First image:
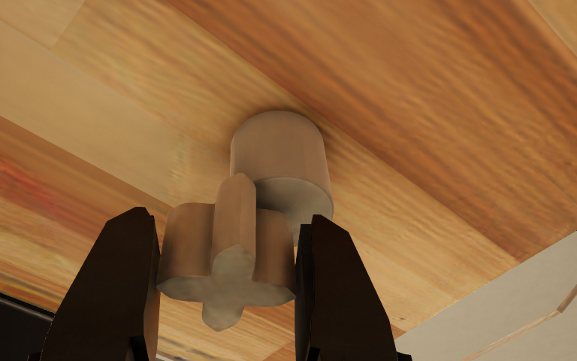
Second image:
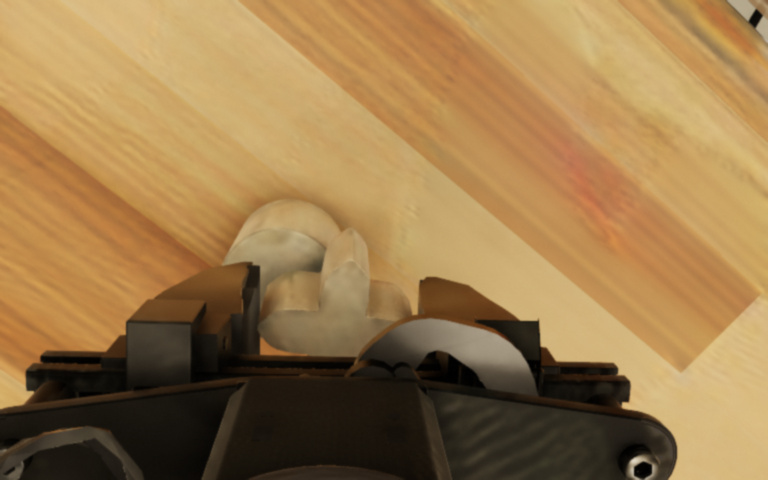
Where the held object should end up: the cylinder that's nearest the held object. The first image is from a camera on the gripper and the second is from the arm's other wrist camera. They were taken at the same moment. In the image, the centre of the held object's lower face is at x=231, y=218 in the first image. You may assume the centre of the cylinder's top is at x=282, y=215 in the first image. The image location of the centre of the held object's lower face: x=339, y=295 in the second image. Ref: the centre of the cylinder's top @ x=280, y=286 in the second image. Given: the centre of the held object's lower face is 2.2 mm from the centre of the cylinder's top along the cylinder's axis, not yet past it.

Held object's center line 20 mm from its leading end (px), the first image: x=228, y=277
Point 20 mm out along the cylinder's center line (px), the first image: x=286, y=273
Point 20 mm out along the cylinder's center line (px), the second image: x=271, y=317
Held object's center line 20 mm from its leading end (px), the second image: x=338, y=327
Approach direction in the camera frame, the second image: [-0.02, -0.27, 0.96]
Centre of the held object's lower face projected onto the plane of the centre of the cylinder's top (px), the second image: x=339, y=291
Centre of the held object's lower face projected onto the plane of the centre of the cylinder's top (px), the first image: x=231, y=212
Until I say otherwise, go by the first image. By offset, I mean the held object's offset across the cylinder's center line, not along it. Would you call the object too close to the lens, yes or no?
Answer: Yes
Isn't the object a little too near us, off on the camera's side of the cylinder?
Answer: Yes
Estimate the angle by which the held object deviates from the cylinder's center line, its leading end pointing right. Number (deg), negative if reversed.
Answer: 1
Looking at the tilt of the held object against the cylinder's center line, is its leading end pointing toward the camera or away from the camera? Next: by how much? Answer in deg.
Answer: Away, 1°
